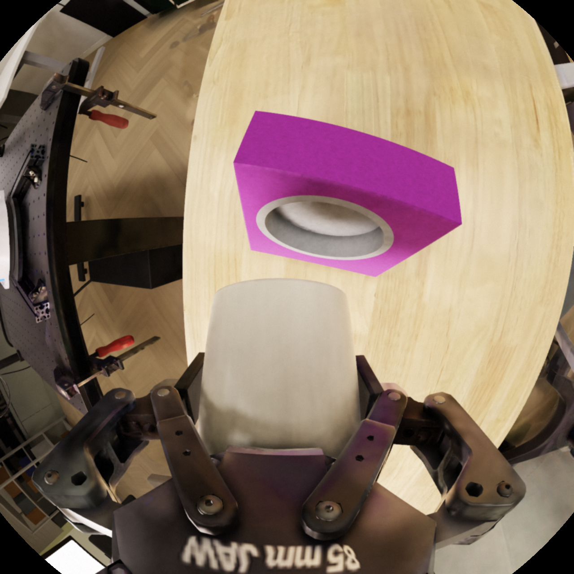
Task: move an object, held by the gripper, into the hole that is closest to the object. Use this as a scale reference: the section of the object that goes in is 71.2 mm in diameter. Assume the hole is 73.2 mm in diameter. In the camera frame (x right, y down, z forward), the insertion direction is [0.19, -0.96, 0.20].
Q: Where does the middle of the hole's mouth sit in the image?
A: [324, 234]
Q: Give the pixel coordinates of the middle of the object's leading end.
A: [280, 300]
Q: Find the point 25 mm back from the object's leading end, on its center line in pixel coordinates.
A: [280, 348]
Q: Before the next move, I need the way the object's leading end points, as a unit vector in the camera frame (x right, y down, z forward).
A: [0.00, -0.95, 0.32]
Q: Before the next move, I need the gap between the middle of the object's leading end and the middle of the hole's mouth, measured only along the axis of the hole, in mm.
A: 45.7
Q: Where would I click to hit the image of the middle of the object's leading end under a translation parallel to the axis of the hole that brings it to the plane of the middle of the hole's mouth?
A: [296, 221]
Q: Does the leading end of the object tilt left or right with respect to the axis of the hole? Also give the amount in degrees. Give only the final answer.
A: 11.1° left
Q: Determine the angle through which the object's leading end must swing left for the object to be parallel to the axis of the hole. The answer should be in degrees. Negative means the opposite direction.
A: -11.1
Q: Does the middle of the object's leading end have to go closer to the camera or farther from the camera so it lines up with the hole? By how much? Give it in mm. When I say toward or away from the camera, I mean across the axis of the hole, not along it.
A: 11.1 mm farther
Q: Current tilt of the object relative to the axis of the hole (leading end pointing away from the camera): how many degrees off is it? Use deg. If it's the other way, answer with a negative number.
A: 6.5
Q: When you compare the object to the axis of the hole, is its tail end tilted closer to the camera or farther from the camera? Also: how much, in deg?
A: 6.5° closer
